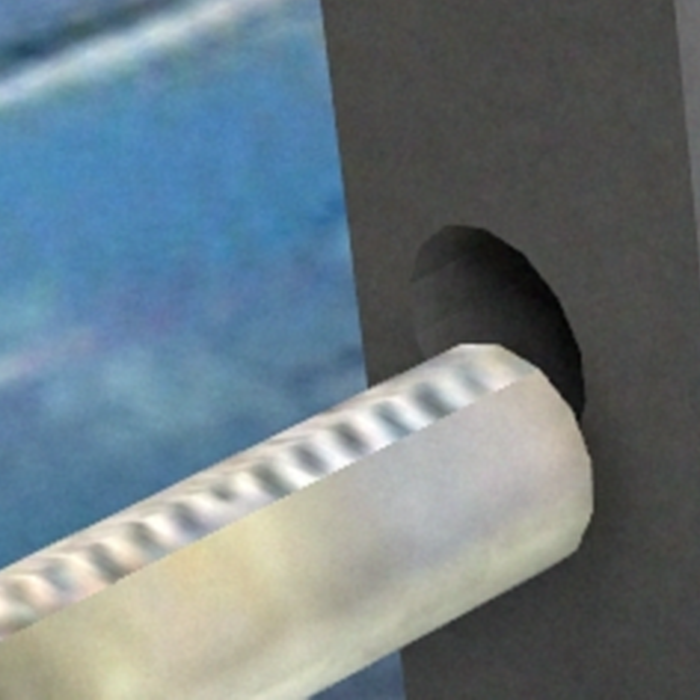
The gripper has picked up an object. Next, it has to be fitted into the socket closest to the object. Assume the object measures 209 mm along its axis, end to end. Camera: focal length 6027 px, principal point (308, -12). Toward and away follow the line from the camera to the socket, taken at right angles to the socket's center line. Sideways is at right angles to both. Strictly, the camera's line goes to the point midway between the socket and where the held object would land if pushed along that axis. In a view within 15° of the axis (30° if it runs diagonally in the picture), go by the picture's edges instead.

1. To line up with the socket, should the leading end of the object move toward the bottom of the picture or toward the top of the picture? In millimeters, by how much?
up, 8 mm
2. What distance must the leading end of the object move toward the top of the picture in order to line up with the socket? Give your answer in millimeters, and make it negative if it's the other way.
8
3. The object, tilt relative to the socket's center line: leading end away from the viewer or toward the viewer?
away
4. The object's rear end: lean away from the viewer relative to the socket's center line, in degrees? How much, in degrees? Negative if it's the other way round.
-9
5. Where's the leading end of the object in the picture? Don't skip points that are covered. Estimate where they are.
(505, 455)
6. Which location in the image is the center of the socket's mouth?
(496, 342)
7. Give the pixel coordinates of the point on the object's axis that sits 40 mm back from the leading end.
(146, 640)
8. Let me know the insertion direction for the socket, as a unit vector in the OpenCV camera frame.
[0.74, -0.34, 0.58]
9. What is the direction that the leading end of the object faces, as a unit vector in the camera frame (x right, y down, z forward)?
[0.66, -0.27, 0.70]
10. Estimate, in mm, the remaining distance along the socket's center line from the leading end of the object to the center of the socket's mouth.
2 mm
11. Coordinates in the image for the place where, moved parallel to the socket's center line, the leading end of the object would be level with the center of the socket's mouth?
(527, 444)
